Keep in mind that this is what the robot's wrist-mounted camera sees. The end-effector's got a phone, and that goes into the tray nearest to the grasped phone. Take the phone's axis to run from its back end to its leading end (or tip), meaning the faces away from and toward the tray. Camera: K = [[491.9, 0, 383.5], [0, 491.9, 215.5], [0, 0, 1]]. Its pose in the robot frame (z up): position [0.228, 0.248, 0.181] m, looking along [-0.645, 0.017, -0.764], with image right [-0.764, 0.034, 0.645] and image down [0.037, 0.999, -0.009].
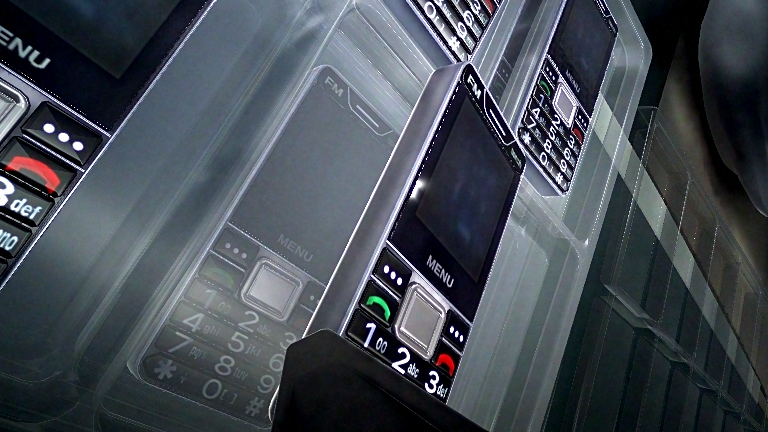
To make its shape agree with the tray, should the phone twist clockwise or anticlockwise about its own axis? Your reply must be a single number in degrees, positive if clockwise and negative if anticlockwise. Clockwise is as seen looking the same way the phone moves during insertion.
-1
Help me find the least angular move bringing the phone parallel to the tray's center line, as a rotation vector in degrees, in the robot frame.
[1, 8, 0]
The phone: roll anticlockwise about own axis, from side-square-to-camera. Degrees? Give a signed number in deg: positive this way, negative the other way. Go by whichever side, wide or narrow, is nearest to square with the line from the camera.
-28
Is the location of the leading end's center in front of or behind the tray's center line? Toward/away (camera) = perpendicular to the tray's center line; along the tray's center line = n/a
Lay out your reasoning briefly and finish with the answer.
Leading end at [406, 257], tray at [350, 249]
Gap along the axis ≈ 12.6 mm
Pushed straight in, it lands at [380, 255]
Its miss has a component of 30.3 px away from the viewer
Scale that way ≈ 2.46 px/mm
Offset = 30.3 / 2.46 = 12.3 mm
Answer: behind
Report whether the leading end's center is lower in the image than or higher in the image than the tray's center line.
lower
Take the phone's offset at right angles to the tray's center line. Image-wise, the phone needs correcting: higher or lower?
Higher
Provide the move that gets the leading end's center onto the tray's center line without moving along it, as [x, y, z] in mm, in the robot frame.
[12.0, -2.8, 0.0]
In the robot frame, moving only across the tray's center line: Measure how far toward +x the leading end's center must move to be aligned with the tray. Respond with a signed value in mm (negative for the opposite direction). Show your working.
Move toward the bottom of the picture ≈ -1.1 mm, along [0.14, 0.99, 0.00]
Move away from the viewer ≈ -12.3 mm, along [-0.99, 0.14, 0.00]
x: -1.1 × 0.14 + -12.3 × -0.99 = 12.0 mm
Answer: 12.0
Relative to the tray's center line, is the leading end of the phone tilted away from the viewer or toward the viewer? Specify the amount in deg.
8 deg toward
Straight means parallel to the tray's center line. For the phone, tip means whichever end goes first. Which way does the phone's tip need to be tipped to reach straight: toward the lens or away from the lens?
Away from the lens, by 8°.
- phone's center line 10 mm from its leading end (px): [432, 259]
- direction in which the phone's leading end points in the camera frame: [-0.74, 0.00, 0.67]
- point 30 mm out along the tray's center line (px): [417, 254]
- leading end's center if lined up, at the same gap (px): [375, 251]
